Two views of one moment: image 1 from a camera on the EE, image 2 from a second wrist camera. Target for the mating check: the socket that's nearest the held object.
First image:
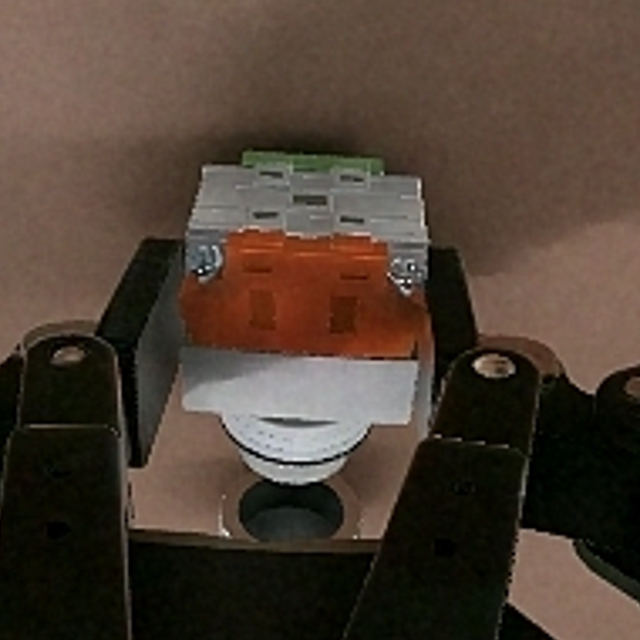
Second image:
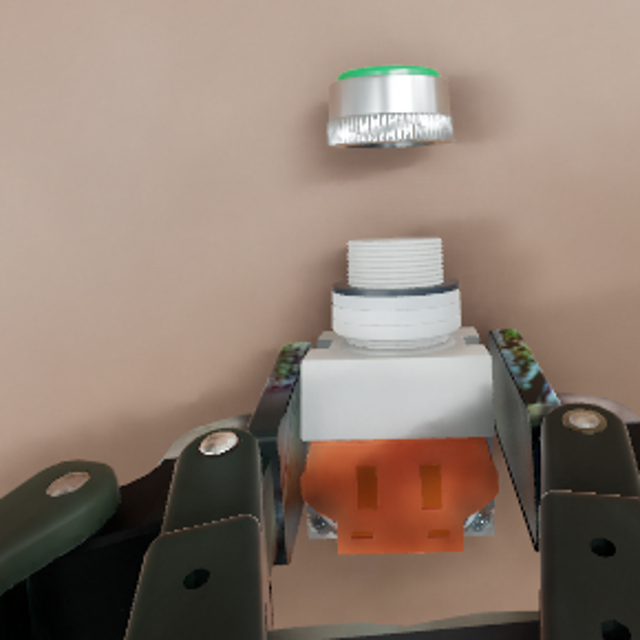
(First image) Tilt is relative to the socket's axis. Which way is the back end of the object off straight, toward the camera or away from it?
Toward the camera, by 4°.
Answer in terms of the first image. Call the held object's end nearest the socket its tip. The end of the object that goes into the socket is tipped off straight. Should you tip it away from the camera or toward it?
toward
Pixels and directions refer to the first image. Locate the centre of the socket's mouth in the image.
x=291, y=510
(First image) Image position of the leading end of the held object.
x=294, y=443
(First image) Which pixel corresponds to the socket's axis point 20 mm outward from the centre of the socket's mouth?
x=294, y=440
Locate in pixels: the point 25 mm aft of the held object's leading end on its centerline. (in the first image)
x=300, y=345
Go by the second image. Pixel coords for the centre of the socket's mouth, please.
x=391, y=145
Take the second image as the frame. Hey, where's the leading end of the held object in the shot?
x=394, y=239
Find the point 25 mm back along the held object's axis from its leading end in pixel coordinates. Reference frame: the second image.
x=397, y=359
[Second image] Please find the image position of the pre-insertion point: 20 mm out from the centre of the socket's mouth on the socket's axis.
x=394, y=233
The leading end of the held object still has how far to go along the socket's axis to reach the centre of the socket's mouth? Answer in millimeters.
21 mm
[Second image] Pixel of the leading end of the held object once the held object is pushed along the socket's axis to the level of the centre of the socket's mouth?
x=390, y=144
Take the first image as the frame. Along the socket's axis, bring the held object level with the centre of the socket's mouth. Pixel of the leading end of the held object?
x=290, y=517
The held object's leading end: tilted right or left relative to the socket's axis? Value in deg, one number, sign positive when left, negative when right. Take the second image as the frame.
-1
